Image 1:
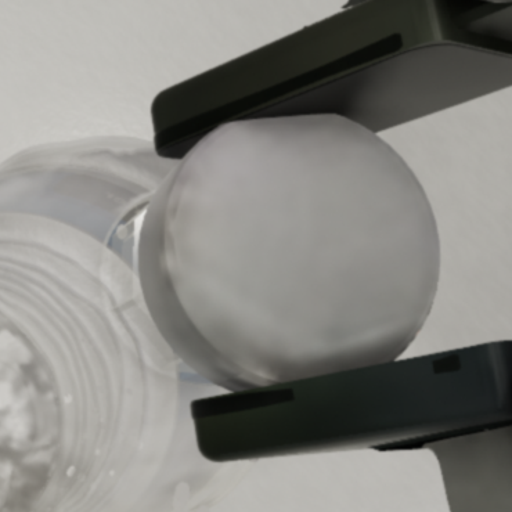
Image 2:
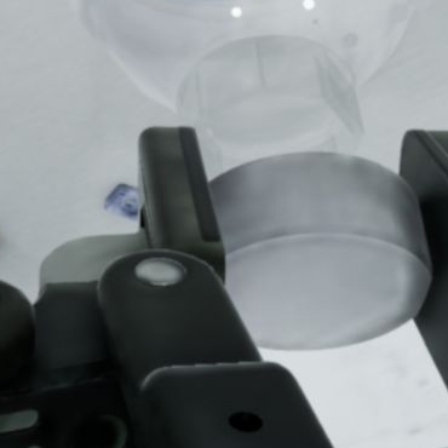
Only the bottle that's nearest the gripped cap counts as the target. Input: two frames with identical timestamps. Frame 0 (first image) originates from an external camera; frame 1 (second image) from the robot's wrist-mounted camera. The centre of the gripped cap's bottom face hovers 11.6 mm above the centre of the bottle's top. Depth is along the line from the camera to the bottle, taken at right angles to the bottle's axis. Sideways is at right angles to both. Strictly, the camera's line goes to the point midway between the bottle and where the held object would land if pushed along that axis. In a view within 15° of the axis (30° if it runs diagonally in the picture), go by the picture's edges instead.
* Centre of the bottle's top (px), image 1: (224, 268)
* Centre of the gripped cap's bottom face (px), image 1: (267, 265)
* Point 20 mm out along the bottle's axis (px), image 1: (300, 228)
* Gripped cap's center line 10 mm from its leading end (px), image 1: (298, 246)
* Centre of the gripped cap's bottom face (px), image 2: (298, 215)
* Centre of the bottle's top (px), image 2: (272, 146)
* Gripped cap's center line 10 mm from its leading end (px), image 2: (308, 284)
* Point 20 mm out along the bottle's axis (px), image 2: (289, 266)
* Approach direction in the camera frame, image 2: [0.06, -0.67, 0.74]
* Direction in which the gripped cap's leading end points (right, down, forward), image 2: [0.04, -0.75, 0.65]
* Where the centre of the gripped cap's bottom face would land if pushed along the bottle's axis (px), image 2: (288, 147)
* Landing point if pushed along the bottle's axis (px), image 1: (226, 286)
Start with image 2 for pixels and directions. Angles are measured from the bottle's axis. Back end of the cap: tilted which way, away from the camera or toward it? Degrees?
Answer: Away from the camera, 7°
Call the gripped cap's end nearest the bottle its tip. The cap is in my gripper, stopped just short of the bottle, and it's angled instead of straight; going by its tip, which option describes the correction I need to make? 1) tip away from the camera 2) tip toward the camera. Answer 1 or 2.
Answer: 1
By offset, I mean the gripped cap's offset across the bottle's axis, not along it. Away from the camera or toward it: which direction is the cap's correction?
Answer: Toward the camera.
